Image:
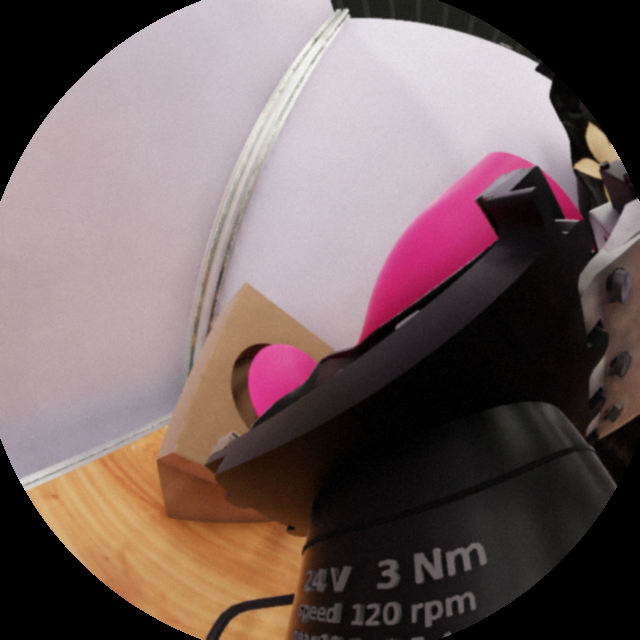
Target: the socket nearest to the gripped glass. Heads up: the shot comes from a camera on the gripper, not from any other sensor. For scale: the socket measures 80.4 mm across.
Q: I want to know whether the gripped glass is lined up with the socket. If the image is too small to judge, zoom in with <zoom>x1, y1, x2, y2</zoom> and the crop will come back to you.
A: <zoom>170, 290, 390, 510</zoom>
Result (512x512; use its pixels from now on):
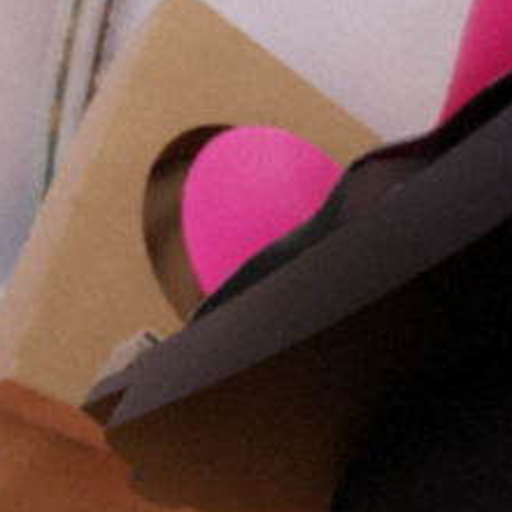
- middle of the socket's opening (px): [264, 243]
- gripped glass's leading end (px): [297, 244]
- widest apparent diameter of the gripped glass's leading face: 266 px
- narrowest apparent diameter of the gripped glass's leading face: 183 px
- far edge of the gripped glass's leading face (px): [362, 206]
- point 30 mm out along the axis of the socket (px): [336, 202]
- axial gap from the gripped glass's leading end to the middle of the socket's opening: 10 mm
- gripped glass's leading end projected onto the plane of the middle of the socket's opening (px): [274, 257]
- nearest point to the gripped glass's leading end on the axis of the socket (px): [287, 230]
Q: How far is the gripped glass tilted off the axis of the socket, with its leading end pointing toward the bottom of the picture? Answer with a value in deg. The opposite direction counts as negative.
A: 1
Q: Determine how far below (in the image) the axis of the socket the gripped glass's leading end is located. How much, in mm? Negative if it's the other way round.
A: 5
